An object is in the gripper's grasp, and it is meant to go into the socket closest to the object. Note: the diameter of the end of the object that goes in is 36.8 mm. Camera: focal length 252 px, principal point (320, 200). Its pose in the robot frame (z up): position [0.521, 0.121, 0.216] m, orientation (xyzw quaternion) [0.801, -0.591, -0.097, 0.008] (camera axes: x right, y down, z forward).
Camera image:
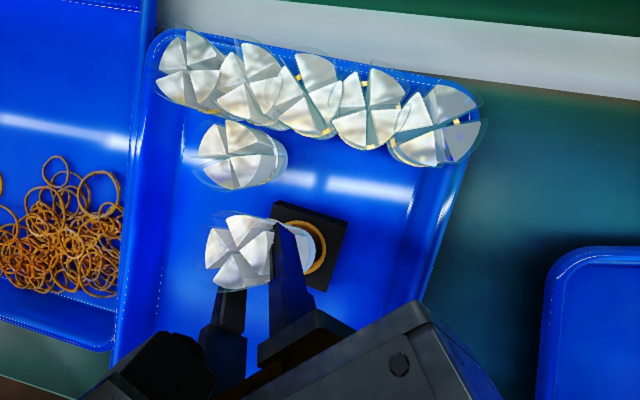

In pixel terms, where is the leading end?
(295, 251)

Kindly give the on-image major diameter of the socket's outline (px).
49

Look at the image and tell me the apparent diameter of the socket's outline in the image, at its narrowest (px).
46

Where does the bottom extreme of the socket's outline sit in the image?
(298, 271)

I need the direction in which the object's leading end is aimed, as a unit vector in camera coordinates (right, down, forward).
[0.41, 0.19, 0.89]

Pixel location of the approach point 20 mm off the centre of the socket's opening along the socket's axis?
(291, 256)

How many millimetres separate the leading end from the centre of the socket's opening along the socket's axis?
7.7 mm

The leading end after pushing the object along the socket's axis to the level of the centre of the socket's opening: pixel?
(297, 248)

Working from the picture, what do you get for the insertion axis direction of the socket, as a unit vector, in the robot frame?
[0.00, 0.00, -1.00]

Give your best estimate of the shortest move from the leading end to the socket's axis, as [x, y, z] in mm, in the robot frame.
[0.1, -0.4, 0.0]

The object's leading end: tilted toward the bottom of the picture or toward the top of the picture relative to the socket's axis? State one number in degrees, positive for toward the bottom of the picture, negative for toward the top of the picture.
+18

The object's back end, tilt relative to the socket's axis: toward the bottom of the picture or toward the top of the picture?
Up

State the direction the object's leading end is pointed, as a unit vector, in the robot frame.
[-0.21, -0.35, -0.91]

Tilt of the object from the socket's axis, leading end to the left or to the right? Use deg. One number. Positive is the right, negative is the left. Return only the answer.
+16

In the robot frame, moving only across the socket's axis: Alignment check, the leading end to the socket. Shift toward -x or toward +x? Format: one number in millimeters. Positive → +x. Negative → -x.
+0.1
